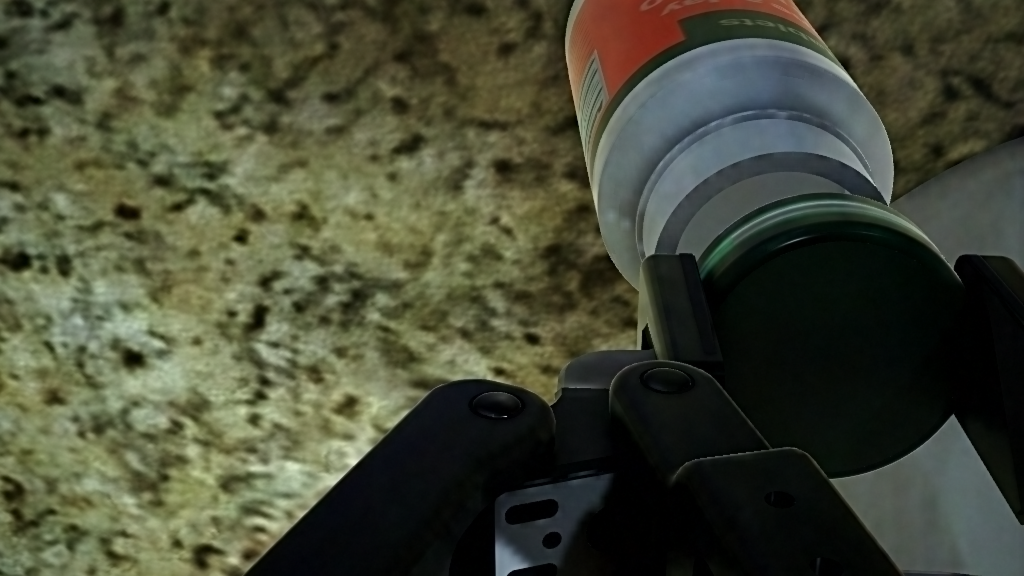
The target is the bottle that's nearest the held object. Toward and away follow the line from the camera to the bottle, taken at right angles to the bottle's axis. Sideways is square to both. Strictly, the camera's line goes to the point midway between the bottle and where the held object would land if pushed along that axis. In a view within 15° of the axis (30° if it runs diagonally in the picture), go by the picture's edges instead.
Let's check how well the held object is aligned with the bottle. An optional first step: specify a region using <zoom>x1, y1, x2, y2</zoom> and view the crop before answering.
<zoom>550, 100, 1010, 560</zoom>
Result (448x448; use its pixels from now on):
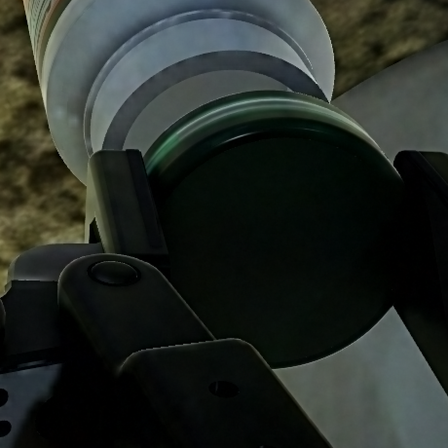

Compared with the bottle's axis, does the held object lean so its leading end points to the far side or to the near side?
far side

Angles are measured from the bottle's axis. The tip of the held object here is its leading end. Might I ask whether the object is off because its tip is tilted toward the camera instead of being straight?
No

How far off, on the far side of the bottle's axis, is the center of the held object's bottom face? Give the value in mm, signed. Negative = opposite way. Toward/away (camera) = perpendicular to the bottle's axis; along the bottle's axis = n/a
+4.2

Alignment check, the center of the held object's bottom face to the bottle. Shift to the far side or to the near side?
near side

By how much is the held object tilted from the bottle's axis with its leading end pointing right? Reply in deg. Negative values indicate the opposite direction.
0

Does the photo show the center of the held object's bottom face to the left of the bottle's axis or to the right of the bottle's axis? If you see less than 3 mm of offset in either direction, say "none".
none

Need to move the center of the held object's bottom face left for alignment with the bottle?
yes
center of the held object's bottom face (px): [256, 213]
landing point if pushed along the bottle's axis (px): [237, 173]
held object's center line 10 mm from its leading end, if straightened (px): [273, 251]
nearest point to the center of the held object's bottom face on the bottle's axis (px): [235, 197]
